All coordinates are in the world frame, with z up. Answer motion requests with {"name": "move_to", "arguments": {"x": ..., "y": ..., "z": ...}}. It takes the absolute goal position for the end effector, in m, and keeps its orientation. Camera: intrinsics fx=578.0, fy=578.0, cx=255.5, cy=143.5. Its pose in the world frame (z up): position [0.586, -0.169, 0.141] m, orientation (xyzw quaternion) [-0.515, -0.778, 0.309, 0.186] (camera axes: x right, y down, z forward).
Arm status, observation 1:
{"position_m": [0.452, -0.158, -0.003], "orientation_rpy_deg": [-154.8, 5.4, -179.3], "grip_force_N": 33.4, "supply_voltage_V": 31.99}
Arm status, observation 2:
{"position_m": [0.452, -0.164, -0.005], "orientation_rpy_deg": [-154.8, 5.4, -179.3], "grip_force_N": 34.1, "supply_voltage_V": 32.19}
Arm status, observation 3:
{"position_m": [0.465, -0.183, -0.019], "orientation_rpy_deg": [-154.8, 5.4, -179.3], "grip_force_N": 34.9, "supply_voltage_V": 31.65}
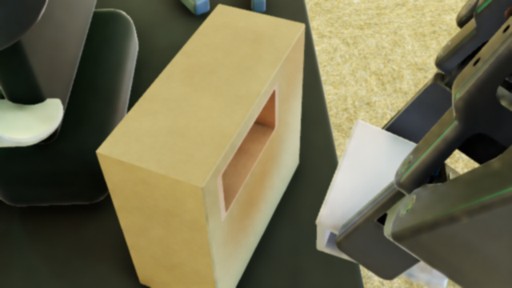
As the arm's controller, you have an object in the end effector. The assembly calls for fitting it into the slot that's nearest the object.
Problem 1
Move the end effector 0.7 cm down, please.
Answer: {"name": "move_to", "arguments": {"x": 0.465, "y": -0.183, "z": -0.026}}

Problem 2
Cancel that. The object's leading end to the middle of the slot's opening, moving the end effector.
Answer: {"name": "move_to", "arguments": {"x": 0.465, "y": -0.214, "z": -0.015}}

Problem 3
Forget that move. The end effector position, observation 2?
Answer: [0.452, -0.164, -0.005]
